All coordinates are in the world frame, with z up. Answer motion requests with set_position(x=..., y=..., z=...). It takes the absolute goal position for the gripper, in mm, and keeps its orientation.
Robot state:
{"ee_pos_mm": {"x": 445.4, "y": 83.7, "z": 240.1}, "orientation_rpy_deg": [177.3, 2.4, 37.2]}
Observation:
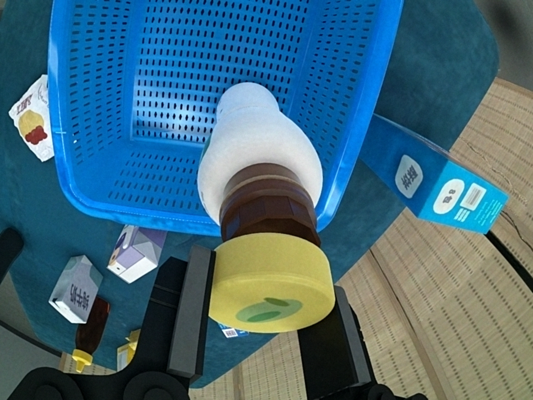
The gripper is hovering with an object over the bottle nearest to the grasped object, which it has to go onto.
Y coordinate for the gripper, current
83.7
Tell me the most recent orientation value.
[177.3, 2.4, 37.2]
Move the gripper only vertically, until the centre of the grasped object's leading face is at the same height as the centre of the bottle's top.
set_position(x=445.4, y=83.7, z=231.8)
